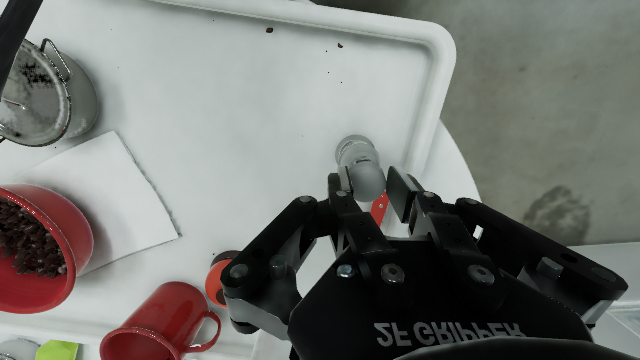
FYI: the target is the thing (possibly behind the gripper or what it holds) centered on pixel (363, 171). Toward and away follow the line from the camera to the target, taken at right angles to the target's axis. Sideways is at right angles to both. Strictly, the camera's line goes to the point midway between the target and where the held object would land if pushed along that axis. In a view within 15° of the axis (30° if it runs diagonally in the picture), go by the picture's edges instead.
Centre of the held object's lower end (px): (364, 180)
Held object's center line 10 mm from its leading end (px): (367, 186)
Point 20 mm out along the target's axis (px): (366, 178)
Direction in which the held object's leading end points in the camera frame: [-0.02, -0.39, 0.92]
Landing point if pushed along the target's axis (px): (359, 169)

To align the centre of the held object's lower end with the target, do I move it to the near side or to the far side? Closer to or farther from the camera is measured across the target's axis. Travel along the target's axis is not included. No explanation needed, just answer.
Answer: Far side

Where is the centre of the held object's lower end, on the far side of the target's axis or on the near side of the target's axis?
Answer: Near side
